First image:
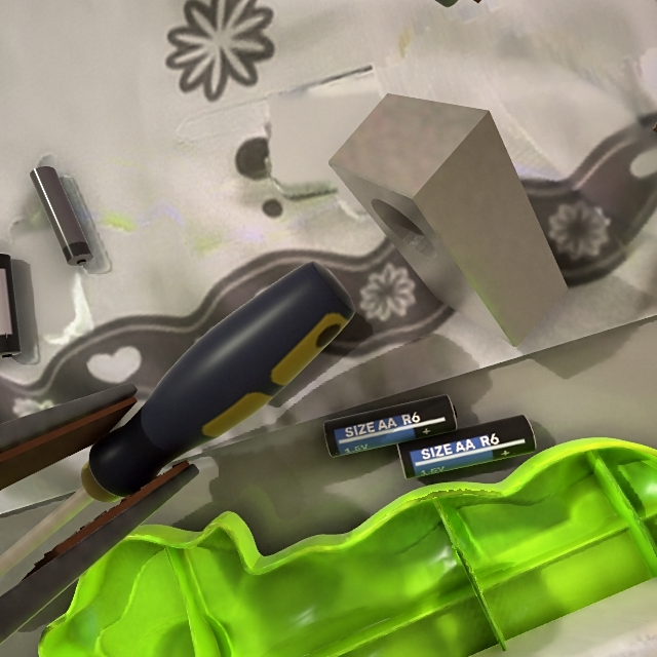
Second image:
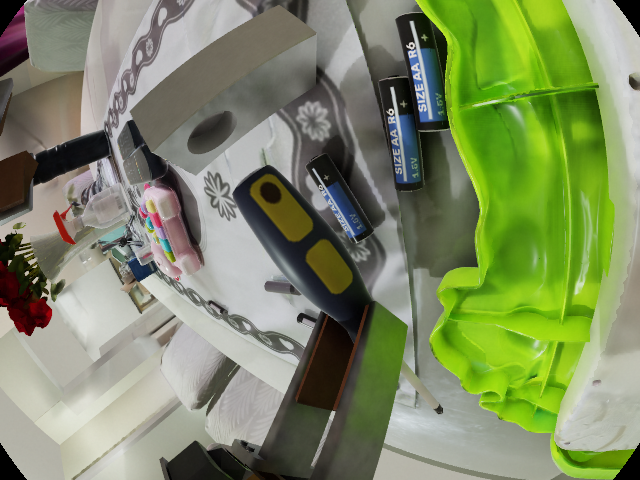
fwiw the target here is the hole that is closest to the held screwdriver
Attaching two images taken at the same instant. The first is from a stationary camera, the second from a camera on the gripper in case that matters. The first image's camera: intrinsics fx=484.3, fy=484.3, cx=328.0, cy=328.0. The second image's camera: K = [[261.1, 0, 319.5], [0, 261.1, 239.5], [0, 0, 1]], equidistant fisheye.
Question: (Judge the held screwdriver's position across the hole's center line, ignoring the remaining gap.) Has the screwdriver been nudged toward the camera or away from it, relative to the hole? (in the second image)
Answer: Away from it
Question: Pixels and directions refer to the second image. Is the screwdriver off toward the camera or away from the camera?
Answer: away from the camera
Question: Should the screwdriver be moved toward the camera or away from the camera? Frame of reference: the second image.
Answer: toward the camera
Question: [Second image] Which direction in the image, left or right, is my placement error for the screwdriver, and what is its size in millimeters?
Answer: Right, 0.9 mm
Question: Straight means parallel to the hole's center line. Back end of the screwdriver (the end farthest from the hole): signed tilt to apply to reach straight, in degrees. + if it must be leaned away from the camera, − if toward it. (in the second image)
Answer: -13.1°
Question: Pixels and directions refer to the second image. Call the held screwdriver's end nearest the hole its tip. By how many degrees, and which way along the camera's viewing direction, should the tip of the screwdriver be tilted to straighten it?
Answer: 13.1° away from the camera
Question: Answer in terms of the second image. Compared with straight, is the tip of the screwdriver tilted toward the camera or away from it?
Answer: The tip is tilted 13.1° toward the camera.
